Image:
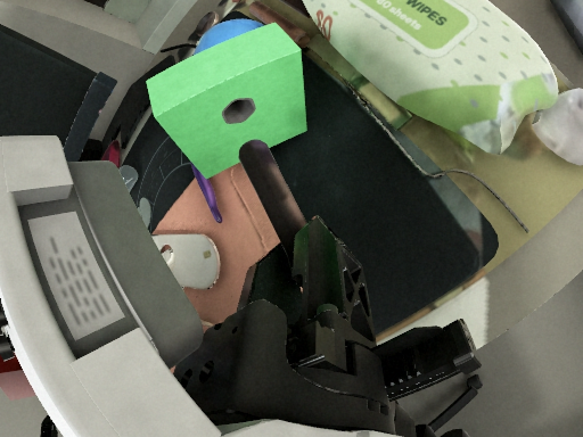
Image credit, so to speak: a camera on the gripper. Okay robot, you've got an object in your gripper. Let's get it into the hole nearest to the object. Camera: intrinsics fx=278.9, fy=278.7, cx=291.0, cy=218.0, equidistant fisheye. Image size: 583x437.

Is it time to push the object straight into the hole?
Not yet. Swing the object's tail end 6° away from the camera, pivoting on its leading end. Shift the object 3.9 mm right. Then guide it straight in.
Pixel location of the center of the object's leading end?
(250, 147)
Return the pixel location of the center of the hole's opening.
(239, 111)
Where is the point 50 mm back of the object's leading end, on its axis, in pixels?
(285, 216)
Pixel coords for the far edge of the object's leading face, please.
(254, 154)
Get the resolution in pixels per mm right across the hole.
1.5
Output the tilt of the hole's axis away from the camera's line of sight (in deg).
48°
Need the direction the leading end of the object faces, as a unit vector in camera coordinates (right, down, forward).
[-0.42, -0.82, 0.40]
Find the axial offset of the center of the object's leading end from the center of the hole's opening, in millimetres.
30.5 mm
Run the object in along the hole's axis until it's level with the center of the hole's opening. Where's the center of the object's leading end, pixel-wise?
(233, 113)
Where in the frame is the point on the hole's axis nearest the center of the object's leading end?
(256, 144)
